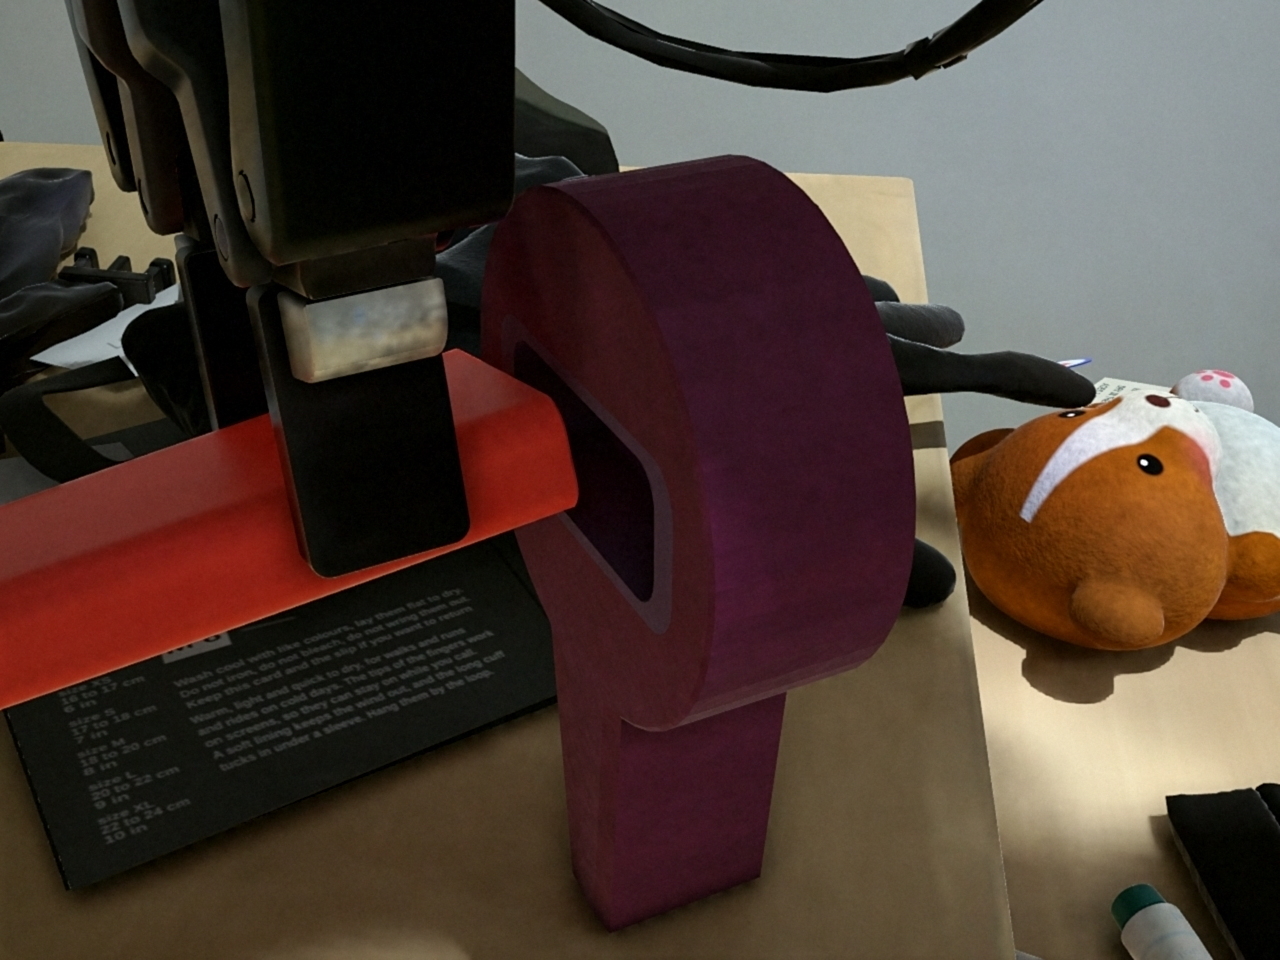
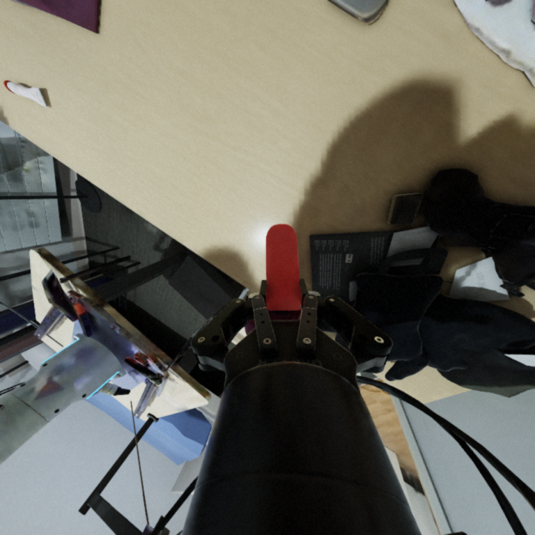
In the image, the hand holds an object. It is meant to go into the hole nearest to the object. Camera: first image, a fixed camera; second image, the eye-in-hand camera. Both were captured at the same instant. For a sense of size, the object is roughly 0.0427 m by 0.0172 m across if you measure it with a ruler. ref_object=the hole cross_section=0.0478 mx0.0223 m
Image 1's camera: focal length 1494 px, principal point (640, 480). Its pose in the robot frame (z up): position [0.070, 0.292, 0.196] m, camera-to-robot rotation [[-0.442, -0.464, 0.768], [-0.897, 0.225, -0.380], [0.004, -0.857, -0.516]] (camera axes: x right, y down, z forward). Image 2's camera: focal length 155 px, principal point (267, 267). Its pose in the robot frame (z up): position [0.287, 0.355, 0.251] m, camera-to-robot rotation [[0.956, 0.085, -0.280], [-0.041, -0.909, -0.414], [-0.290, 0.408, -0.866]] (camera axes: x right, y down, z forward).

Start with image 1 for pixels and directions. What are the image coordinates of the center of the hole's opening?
(578, 464)
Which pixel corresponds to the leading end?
(514, 422)
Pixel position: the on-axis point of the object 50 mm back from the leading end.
(185, 533)
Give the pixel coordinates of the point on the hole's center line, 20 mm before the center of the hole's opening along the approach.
(445, 496)
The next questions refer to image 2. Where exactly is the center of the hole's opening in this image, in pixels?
(271, 307)
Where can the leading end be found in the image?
(283, 306)
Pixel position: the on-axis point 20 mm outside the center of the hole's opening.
(271, 294)
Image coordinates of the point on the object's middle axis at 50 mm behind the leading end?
(282, 271)
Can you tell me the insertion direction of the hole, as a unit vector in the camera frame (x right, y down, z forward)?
[0.04, 0.91, 0.41]
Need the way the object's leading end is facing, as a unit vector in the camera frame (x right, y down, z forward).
[0.06, 0.94, 0.32]
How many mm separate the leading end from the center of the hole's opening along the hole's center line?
3.2 mm
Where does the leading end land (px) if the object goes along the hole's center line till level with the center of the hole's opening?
(283, 308)
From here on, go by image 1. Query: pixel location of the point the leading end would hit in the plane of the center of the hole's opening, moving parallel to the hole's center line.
(533, 418)
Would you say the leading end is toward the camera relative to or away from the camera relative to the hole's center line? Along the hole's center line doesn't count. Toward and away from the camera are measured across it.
away
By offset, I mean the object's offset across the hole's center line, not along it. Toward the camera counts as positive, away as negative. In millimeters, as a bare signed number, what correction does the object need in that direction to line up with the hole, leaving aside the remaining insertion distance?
14.5
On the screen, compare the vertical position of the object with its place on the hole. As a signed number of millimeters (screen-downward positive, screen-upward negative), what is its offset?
-8.1 mm
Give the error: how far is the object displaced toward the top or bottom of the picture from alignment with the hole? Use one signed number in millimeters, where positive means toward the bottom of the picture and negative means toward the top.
-8.1 mm
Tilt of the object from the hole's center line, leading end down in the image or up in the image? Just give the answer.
up
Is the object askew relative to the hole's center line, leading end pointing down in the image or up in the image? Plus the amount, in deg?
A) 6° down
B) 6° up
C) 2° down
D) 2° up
B
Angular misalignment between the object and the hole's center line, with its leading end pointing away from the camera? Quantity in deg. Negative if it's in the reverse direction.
0
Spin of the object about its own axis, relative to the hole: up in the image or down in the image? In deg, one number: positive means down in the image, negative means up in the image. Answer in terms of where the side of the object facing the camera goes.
-13
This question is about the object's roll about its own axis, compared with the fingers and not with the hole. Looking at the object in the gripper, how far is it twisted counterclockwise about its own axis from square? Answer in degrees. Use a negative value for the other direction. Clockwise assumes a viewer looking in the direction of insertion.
-1
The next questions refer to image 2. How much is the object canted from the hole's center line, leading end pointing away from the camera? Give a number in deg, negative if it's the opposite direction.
-6
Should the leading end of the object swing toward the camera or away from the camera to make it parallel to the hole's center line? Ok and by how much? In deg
away, 6°
